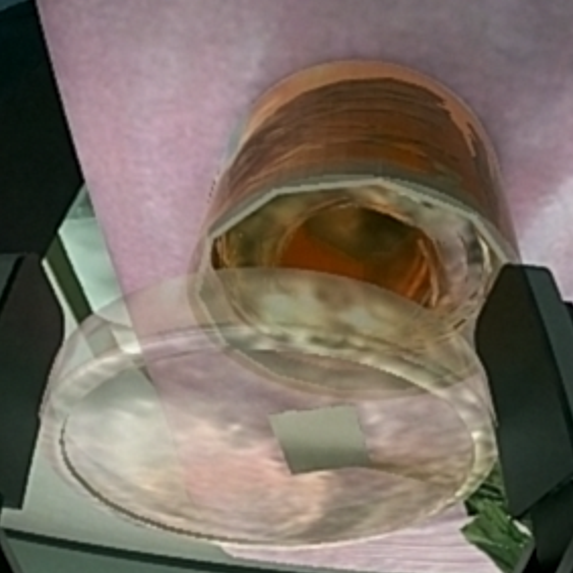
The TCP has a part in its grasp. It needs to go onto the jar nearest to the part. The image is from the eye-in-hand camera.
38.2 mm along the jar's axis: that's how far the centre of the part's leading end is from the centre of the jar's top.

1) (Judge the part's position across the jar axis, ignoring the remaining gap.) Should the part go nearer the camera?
No
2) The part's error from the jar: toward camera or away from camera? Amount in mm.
Toward camera, 5 mm.
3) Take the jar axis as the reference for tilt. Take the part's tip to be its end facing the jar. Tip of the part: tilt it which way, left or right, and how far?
5.7° to the right
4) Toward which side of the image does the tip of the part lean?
Left
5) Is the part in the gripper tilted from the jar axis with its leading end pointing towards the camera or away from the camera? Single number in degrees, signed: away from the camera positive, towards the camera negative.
4.0
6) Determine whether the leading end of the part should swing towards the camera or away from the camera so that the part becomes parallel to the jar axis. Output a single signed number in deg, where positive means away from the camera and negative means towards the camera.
-4.0
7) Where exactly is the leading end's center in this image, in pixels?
[268, 431]
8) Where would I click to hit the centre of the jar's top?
[355, 309]
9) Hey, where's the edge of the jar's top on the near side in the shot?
[378, 180]
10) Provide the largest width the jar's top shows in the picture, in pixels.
321
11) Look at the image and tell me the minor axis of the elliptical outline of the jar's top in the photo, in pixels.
213
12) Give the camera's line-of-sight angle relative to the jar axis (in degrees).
50.3
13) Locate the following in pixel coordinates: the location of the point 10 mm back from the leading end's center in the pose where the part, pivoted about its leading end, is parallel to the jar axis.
[261, 477]
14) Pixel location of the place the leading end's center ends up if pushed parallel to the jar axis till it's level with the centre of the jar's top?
[289, 288]
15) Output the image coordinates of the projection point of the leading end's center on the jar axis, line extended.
[346, 450]
